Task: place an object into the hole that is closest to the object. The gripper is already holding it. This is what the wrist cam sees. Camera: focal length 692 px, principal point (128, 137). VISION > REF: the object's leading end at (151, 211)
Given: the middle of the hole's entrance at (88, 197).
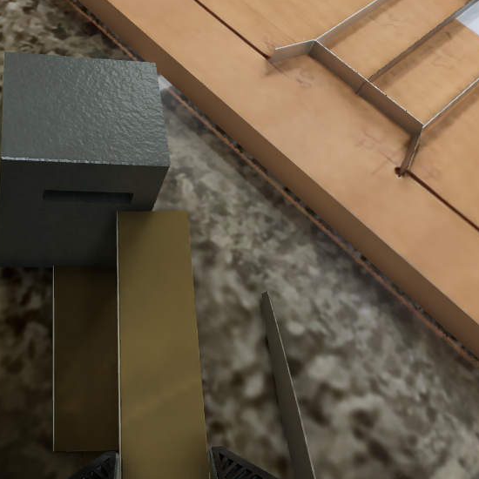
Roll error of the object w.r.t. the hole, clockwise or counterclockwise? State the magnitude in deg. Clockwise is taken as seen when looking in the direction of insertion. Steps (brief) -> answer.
Across its leading end, its midline runs from (117, 212) to (186, 211)
Matched to the hole, that would run from (117, 208) to (185, 214)
So it's rolled about 11° counterclockwise
Answer: counterclockwise, 11°
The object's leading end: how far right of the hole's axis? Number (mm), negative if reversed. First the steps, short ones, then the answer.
Leading end at (151, 211), hole at (88, 197)
Gap along the axis ≈ 1.9 mm
Pushed straight in, it lands at (151, 206)
Its miss has a component of 62.0 px right
Scale that way ≈ 3.02 px/mm
Offset = 62.0 / 3.02 = 20.5 mm
Answer: 20.5
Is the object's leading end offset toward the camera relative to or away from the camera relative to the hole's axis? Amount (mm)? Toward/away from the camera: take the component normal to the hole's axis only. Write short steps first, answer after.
Leading end at (151, 211), hole at (88, 197)
Gap along the axis ≈ 1.9 mm
Pushed straight in, it lands at (151, 206)
Its miss has a component of 15.5 px away from the camera
Scale that way ≈ 1.63 px/mm
Offset = 15.5 / 1.63 = 9.5 mm
Answer: away, 9.5 mm
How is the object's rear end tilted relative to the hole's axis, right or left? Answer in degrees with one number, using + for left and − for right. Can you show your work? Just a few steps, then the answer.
Leading end at (151, 211)
50 mm back along its center line: (158, 359)
If it were straight, that would be at (169, 358)
The difference has a component of 10.8 px left
At about 3.43 px/mm, that's 10.8 / 3.43 = 3.1 mm
Its rear end leans asin(3.1 / 50) = 4° that way, so its leading end points right
Answer: 4
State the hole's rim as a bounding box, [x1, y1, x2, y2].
[42, 189, 133, 203]
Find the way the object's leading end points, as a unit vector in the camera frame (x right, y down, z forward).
[-0.02, -0.79, 0.61]
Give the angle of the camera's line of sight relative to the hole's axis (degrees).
57°
